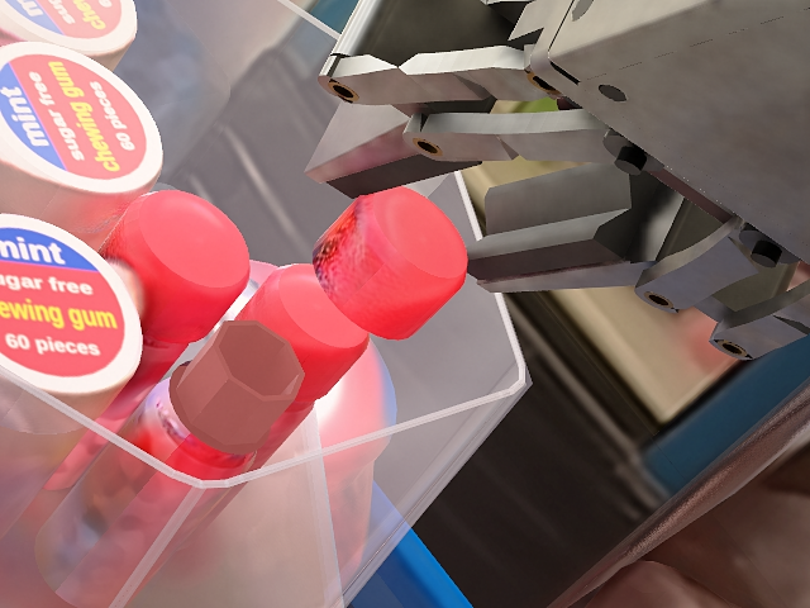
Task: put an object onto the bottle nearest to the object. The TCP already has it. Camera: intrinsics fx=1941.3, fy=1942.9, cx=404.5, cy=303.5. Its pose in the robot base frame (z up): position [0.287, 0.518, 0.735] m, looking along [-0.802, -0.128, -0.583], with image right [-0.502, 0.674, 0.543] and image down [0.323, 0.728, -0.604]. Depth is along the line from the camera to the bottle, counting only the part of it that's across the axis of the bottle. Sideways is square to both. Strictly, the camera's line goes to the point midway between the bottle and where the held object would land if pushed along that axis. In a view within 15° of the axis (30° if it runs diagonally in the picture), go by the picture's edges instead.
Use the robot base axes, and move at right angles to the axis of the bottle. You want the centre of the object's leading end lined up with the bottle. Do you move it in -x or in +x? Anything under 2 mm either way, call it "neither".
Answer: +x
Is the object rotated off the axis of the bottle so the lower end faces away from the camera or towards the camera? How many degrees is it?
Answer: Towards, 4°
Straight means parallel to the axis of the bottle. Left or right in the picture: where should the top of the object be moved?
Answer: Left
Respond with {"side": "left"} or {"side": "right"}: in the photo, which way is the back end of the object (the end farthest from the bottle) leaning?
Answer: {"side": "right"}
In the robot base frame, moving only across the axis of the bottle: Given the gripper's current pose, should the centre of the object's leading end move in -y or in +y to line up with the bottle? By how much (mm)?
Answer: -y, 6.5 mm
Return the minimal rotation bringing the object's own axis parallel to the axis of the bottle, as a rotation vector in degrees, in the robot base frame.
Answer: [2, 4, 0]
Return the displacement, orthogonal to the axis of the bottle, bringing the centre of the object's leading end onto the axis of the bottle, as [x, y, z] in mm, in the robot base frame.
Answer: [4.5, -6.5, 0.0]
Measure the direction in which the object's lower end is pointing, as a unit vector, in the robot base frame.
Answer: [0.07, -0.04, -1.00]
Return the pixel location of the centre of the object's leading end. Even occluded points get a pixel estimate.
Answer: (366, 286)
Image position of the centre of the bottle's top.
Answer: (259, 359)
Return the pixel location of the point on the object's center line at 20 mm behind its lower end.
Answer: (422, 229)
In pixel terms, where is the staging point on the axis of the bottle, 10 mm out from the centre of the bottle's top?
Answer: (282, 333)
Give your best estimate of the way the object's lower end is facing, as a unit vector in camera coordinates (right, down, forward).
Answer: [-0.60, 0.60, 0.53]
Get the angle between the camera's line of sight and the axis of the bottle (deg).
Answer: 50°
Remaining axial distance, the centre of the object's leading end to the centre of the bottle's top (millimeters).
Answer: 32.1 mm
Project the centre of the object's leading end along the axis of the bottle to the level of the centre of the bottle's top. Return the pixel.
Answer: (290, 374)
